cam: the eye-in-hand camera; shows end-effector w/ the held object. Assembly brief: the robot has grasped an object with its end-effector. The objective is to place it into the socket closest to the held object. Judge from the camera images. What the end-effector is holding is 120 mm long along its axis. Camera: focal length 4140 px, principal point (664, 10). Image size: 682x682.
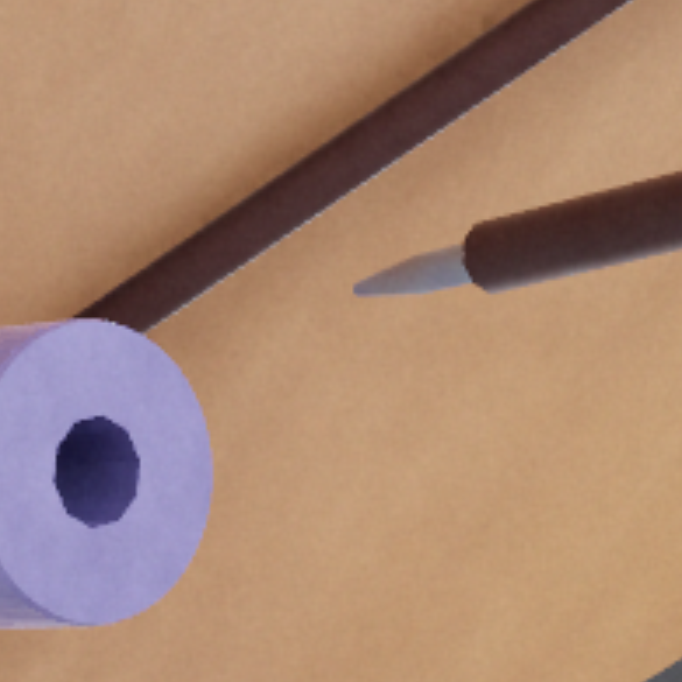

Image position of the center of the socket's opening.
(97, 471)

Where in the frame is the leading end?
(353, 290)

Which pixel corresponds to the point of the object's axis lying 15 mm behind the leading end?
(528, 247)

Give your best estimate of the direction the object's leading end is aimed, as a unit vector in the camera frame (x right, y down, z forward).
[-0.66, 0.20, 0.73]

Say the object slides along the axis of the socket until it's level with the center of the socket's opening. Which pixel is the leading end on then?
(145, 312)

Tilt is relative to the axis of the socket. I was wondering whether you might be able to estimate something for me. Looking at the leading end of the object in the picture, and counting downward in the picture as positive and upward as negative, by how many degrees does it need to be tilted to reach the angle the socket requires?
-4.7°

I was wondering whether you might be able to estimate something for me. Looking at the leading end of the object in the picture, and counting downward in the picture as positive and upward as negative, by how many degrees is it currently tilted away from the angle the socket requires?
+4.7°

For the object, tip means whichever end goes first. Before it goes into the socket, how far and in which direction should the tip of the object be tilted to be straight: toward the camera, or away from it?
4.7° toward the camera

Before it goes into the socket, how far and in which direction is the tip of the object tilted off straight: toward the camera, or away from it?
4.7° away from the camera

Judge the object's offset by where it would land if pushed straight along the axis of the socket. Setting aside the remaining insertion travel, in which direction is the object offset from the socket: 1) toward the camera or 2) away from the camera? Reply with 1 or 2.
2

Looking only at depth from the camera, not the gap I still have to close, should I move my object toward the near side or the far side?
Toward the near side.
